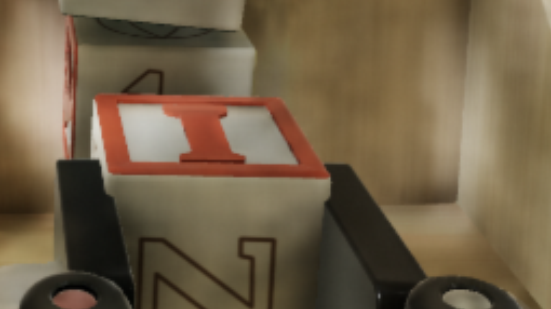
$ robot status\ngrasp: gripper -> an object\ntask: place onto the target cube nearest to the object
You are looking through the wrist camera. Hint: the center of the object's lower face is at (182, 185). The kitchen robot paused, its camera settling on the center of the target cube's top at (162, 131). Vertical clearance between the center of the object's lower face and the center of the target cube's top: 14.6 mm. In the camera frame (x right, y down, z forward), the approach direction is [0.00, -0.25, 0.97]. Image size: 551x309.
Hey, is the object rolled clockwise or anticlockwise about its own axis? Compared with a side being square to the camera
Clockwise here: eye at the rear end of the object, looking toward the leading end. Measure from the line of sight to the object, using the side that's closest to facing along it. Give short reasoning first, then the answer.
Across its leading end, its midline runs from (89, 183) to (275, 187)
Square to the camera, that would run from (93, 213) to (272, 157)
So it's rolled about 20° clockwise
Final answer: clockwise
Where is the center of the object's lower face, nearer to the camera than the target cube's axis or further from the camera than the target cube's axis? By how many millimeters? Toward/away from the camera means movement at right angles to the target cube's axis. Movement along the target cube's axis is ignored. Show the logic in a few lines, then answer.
Leading end at (182, 185), target cube at (162, 131)
Gap along the axis ≈ 14.6 mm
Pushed straight on, it lands at (171, 148)
Its miss has a component of 19.1 px further from the camera
Scale that way ≈ 5.48 px/mm
Offset = 19.1 / 5.48 = 3.5 mm
Final answer: further, 3.5 mm
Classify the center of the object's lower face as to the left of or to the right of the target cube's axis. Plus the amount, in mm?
right, 0.6 mm
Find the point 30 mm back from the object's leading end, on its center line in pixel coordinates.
(213, 281)
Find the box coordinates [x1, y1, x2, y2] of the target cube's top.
[68, 44, 259, 214]
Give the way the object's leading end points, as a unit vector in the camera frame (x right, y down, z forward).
[-0.01, -0.25, 0.97]
